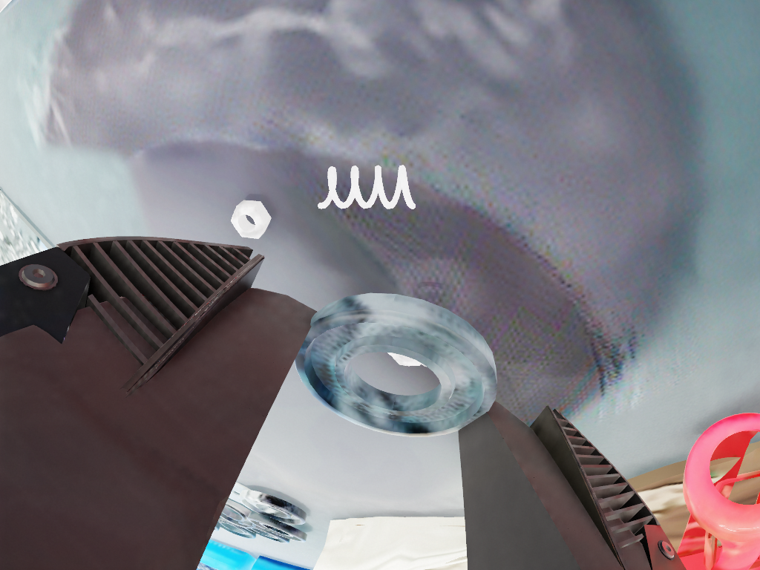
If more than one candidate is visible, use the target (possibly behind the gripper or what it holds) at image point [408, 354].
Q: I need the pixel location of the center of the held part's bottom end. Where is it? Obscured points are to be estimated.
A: [396, 367]
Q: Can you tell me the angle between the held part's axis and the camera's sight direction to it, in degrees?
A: 53 degrees
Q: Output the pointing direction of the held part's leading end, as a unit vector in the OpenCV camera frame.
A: [0.22, -0.63, 0.74]
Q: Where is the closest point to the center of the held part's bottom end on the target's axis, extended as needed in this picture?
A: [405, 370]
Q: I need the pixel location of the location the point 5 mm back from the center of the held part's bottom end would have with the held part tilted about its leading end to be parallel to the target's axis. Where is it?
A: [392, 383]
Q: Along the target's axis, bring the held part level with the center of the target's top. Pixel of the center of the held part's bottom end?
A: [400, 352]
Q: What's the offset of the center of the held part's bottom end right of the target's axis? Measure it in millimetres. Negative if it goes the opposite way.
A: -2.3
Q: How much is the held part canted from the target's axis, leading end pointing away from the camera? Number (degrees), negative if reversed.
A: -5
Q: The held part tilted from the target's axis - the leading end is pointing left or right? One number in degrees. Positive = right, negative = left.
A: 1
